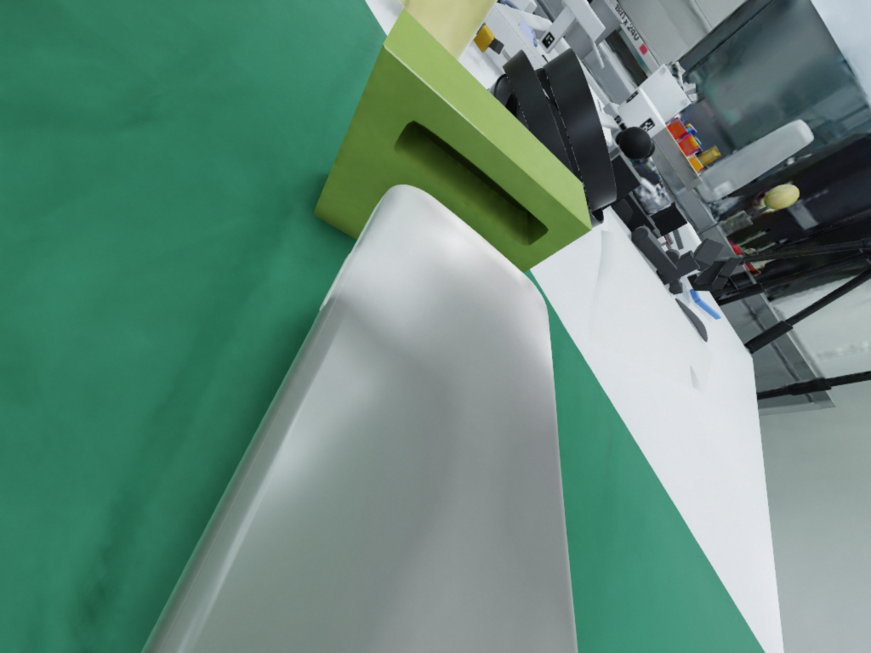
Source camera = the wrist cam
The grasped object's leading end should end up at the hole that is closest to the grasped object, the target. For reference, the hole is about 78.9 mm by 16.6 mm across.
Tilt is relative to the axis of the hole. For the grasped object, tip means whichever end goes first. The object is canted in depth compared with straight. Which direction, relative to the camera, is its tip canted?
Away from the camera
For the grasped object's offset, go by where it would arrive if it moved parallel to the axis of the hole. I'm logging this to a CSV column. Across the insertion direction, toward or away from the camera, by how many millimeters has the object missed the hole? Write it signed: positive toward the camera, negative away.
2
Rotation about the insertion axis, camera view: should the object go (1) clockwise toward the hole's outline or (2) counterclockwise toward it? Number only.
2
